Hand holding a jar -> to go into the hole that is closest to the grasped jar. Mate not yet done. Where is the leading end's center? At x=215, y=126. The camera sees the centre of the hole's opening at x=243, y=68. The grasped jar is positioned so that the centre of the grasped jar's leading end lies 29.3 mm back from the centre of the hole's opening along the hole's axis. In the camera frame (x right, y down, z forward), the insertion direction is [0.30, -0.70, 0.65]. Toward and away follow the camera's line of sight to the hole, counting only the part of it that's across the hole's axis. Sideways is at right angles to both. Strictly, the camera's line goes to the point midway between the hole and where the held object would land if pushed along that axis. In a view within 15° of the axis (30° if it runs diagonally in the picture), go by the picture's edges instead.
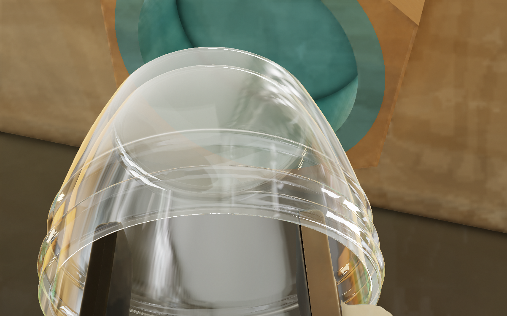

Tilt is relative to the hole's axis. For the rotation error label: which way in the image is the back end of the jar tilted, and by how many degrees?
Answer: Right, 20°

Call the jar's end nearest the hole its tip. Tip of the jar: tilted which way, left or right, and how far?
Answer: 20° to the left

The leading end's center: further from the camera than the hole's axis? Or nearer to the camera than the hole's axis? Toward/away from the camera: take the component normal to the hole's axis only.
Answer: further

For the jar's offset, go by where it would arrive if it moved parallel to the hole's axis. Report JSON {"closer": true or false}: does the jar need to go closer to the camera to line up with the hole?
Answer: {"closer": true}
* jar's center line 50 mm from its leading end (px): x=213, y=258
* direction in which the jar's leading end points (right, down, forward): [-0.06, -0.75, 0.66]
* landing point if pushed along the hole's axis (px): x=245, y=73
